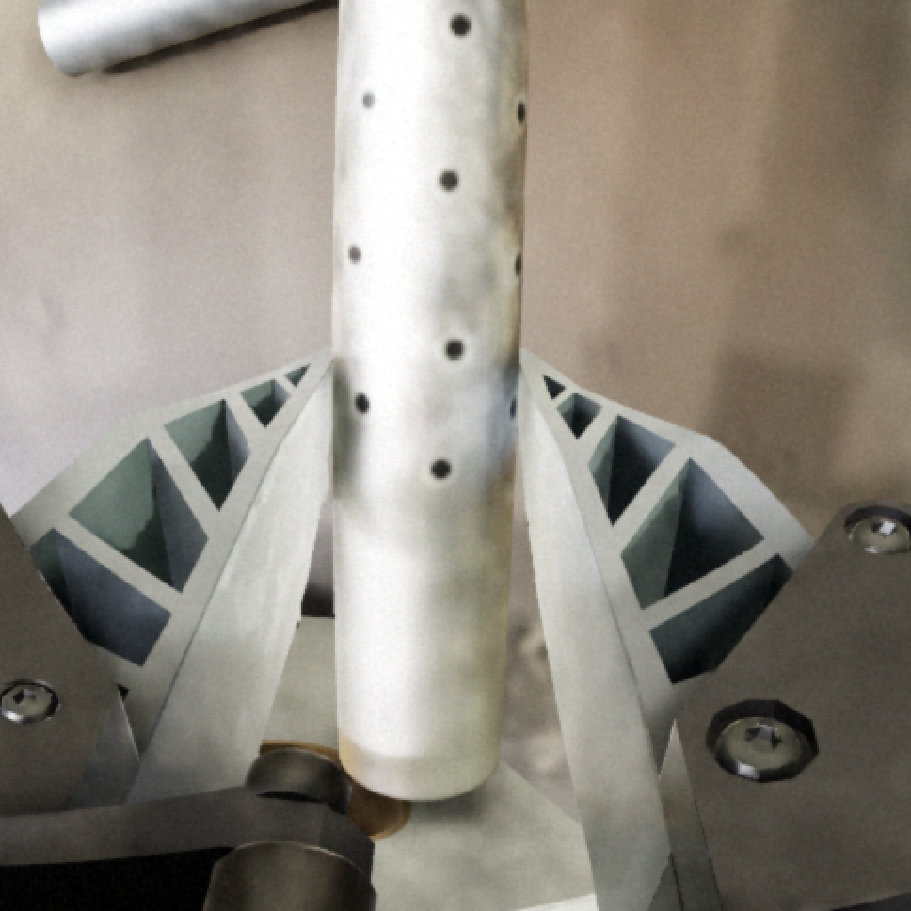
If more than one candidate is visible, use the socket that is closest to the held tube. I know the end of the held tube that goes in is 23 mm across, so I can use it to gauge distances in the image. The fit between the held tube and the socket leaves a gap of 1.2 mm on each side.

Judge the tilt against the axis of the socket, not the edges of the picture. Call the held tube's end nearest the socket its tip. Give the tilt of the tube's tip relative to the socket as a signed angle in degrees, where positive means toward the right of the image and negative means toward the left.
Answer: +11°
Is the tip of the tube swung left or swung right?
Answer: It's swung right.
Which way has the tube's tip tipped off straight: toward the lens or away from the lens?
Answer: Away from the lens, by 12°.
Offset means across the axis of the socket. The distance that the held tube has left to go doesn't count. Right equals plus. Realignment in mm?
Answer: -13.4 mm
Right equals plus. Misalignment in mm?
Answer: 13.4 mm
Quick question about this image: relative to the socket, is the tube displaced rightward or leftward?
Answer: It's displaced rightward.
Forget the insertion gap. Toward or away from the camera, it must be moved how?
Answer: Toward the camera
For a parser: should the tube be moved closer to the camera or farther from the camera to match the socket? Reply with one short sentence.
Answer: It should be moved closer to the camera.
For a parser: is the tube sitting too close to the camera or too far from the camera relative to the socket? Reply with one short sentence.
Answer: It is too far from the camera.
